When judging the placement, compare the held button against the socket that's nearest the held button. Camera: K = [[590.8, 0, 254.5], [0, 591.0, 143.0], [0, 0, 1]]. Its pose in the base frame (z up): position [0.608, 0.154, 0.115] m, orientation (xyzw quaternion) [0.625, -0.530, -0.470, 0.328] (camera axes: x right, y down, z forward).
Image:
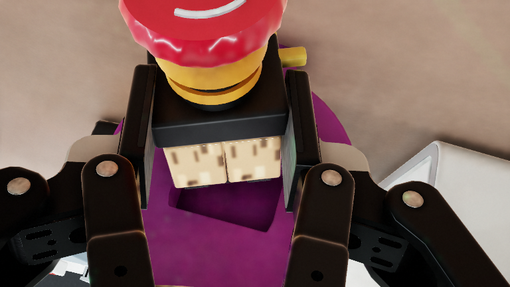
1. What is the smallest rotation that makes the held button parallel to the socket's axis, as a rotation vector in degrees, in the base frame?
[0, -10, -4]
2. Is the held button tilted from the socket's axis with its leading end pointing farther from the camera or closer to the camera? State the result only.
closer
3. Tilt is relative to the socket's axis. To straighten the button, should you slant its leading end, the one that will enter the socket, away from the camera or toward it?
away
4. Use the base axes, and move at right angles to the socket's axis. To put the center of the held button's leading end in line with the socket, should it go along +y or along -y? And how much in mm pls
2.7 mm -y
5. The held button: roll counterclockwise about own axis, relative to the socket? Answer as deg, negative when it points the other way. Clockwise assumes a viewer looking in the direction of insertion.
22
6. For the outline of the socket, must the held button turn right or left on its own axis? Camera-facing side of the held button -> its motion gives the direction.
left
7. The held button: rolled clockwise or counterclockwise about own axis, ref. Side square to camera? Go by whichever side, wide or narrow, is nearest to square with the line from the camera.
clockwise
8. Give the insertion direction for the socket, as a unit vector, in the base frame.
[-1.00, 0.00, 0.00]
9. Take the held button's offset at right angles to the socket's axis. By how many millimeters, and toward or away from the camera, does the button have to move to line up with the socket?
6.9 mm toward the camera.
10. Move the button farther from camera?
No
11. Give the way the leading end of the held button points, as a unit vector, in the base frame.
[-0.98, -0.06, 0.17]
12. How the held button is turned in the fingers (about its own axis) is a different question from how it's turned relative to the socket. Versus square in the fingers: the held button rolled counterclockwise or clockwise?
counterclockwise
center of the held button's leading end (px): x=225, y=156
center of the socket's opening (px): x=229, y=178
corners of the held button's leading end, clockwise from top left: x=173, y=133, x=272, y=123, x=280, y=180, x=176, y=191
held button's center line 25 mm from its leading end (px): x=220, y=116
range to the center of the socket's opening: 20.7 cm
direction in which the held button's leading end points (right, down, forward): [0.02, 0.52, 0.86]
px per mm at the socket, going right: 2.9
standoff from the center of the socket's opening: 4.1 mm
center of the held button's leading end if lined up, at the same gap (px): x=228, y=175
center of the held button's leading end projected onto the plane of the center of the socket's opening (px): x=226, y=160
